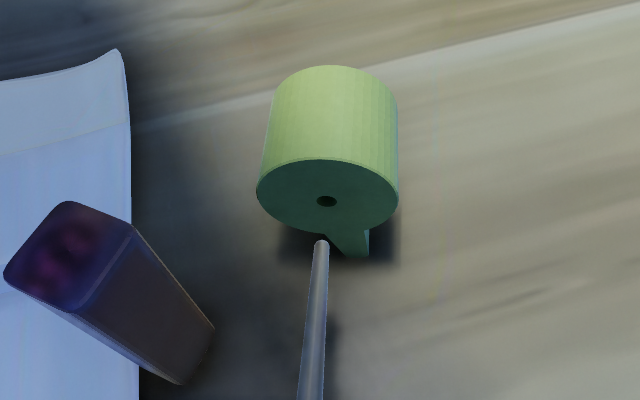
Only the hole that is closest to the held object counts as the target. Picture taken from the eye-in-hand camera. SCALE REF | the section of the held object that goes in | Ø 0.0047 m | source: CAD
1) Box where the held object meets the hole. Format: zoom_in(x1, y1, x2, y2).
zoom_in(160, 90, 420, 350)
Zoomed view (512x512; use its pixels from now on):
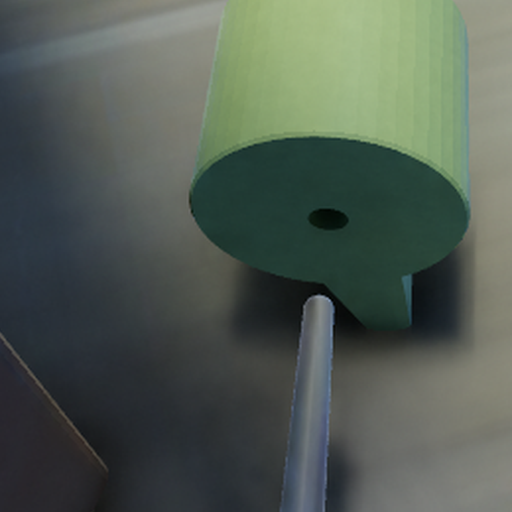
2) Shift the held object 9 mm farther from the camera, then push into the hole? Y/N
Yes. It's already straight, so go ahead.
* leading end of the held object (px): (319, 297)
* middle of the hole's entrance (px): (328, 219)
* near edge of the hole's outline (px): (329, 208)
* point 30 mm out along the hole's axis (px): (312, 406)
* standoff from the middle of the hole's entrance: 18 mm
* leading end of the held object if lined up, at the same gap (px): (319, 326)
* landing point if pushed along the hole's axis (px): (329, 185)
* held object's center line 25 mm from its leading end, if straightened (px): (304, 483)
